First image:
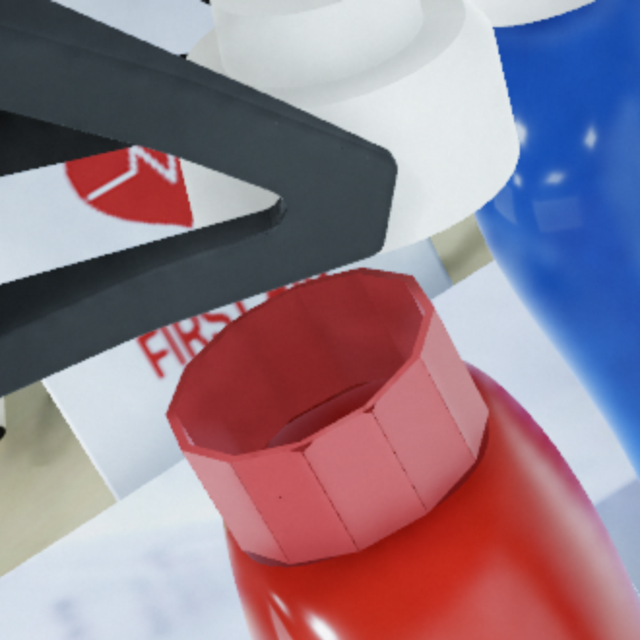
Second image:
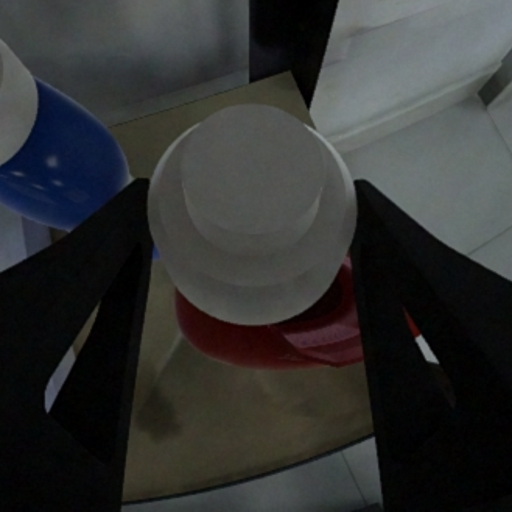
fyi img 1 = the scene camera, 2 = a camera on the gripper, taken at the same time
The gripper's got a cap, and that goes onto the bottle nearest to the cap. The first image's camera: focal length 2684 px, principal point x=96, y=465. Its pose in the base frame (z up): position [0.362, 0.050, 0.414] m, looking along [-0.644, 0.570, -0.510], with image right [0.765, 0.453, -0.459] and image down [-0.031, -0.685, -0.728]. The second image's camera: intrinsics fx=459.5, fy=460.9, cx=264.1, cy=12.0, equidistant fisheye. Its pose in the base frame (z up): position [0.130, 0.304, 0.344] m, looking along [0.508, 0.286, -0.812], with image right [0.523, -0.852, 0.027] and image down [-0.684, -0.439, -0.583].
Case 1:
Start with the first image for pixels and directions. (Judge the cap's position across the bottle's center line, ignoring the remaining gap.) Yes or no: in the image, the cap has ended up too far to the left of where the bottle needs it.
No
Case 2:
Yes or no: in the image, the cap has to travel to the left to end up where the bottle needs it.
Yes
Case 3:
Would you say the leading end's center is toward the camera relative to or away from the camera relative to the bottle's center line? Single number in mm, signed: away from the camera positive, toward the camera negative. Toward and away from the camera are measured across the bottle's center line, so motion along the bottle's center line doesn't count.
20
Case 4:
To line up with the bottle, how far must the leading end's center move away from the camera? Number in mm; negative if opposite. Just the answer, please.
-20
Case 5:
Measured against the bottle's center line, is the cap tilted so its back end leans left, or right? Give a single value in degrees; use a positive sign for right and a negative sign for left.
13
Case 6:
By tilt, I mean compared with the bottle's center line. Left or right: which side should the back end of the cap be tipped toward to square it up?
Left
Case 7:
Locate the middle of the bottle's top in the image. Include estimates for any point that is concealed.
x=297, y=361
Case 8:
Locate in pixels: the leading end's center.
x=354, y=178
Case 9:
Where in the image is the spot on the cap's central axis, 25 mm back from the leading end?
x=318, y=23
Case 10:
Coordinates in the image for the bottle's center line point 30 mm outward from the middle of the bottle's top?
x=203, y=193
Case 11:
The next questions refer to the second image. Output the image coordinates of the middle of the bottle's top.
x=341, y=291
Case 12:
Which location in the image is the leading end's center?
x=251, y=230
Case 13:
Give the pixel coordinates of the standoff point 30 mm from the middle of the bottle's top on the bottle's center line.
x=369, y=288
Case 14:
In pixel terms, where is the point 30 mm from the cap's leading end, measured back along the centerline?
x=251, y=172
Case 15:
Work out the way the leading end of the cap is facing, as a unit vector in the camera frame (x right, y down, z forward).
[-0.02, 0.75, 0.67]
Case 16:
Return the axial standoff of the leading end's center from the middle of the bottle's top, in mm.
10 mm
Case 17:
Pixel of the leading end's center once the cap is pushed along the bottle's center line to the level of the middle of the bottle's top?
x=251, y=236
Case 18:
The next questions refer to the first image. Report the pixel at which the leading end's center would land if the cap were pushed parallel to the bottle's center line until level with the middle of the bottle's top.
x=383, y=234
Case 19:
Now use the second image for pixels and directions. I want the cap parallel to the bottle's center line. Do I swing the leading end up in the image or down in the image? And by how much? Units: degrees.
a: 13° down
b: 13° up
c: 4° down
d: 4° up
b
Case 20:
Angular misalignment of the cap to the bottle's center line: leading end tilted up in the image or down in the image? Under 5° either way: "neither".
down
